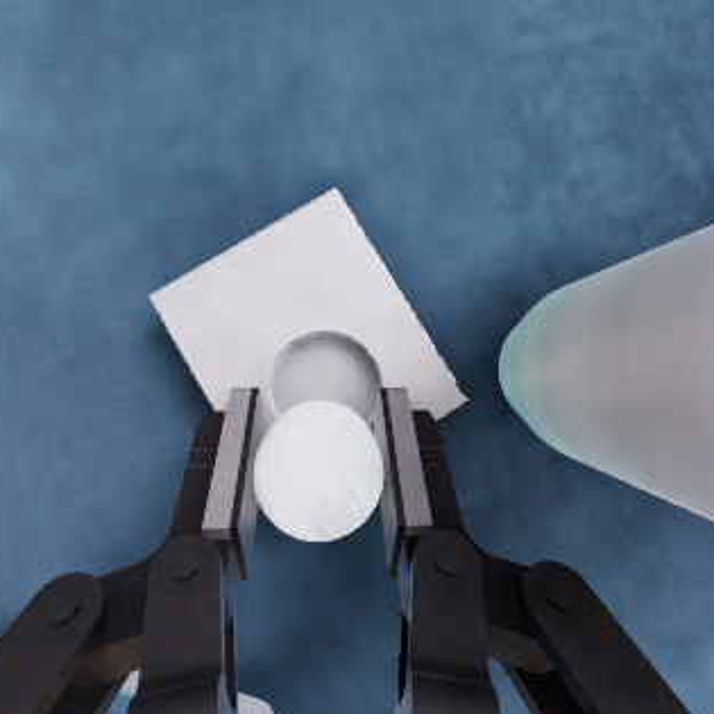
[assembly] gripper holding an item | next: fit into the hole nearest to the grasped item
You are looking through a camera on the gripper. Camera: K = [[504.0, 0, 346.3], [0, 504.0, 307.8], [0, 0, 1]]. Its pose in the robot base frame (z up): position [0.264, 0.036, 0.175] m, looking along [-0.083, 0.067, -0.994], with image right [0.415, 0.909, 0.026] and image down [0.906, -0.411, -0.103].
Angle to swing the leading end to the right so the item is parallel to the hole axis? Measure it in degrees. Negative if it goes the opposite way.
1
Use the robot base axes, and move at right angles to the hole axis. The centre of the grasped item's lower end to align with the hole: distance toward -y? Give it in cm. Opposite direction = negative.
-0.84
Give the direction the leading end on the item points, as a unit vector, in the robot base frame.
[-0.01, -0.01, -1.00]
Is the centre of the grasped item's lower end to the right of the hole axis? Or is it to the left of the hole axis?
left
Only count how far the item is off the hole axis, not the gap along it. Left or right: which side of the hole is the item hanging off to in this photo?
left
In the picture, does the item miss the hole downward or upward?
It misses downward in the picture.
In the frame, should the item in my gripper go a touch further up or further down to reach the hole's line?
up
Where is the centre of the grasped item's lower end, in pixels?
(319, 460)
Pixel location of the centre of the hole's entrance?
(325, 388)
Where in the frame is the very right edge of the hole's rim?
(382, 388)
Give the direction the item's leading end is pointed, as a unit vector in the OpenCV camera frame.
[-0.04, 0.10, 0.99]
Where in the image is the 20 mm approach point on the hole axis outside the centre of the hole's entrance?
(323, 392)
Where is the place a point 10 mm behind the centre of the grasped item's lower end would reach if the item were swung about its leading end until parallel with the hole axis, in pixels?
(318, 468)
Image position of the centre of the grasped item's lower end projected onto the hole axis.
(324, 391)
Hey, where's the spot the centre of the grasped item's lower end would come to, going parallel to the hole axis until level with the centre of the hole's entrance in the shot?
(320, 450)
